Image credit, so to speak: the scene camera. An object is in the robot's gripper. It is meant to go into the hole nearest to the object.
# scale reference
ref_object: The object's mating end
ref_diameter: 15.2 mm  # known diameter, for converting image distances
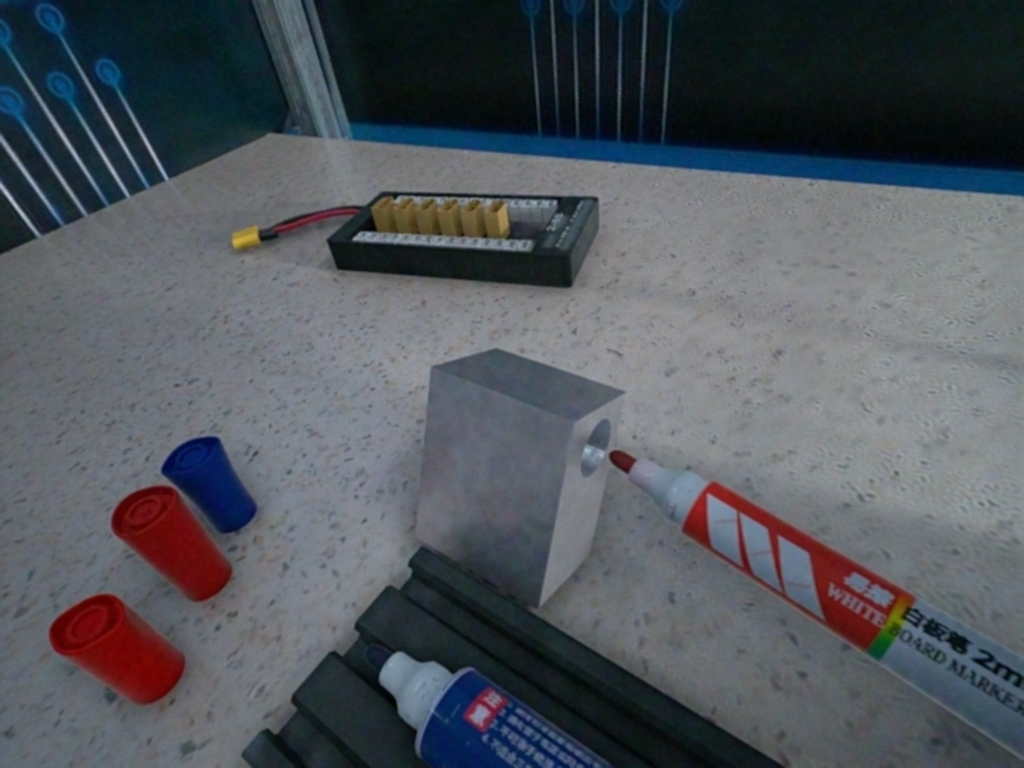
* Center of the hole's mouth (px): (596, 448)
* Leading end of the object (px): (609, 453)
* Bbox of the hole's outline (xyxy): [580, 418, 610, 477]
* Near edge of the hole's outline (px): (586, 444)
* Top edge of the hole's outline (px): (607, 419)
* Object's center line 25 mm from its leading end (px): (693, 504)
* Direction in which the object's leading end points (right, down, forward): [-0.72, -0.43, 0.55]
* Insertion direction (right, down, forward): [-0.82, -0.30, 0.49]
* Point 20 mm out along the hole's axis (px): (670, 478)
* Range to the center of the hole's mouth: 14.6 cm
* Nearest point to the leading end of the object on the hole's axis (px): (601, 450)
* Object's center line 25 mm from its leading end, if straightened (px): (701, 490)
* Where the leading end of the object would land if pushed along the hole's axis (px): (605, 451)

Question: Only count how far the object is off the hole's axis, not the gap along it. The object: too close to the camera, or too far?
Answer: Too far

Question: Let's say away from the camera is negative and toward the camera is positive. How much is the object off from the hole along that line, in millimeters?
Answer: -7.7 mm

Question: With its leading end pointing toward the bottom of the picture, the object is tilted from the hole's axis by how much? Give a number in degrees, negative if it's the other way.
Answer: -9

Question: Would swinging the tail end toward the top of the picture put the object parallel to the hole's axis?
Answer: Yes

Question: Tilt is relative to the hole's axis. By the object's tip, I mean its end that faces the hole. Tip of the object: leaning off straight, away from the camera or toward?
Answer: Away

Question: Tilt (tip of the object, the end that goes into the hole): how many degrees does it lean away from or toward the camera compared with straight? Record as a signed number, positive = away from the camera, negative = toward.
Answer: 4°
